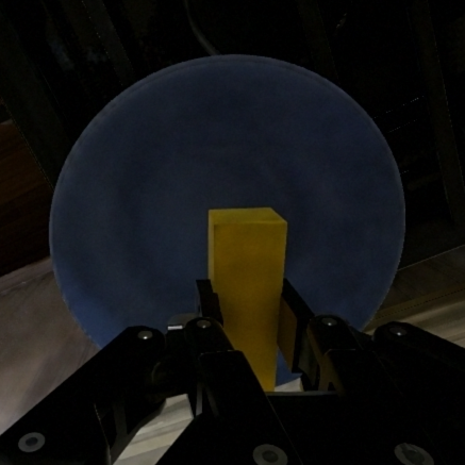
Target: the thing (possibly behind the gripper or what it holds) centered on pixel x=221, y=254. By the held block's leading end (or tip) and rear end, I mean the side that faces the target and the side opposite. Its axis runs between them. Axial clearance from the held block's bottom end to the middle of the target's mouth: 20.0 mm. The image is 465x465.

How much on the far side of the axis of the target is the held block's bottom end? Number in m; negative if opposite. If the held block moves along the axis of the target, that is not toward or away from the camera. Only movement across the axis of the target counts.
0.0149
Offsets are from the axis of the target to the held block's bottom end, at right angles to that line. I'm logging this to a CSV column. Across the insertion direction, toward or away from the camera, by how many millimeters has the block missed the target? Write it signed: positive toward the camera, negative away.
-14.9
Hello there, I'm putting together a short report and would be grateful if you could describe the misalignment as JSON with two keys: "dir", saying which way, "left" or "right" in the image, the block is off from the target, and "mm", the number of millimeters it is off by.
{"dir": "right", "mm": 1.2}
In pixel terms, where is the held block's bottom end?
(236, 297)
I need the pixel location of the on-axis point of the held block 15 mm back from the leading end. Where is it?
(241, 311)
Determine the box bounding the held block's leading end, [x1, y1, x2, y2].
[207, 207, 271, 373]
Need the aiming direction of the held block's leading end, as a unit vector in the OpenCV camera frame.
[0.04, -0.37, 0.93]
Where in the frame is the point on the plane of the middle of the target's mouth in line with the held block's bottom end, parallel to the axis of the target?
(231, 280)
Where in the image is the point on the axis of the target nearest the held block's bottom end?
(225, 268)
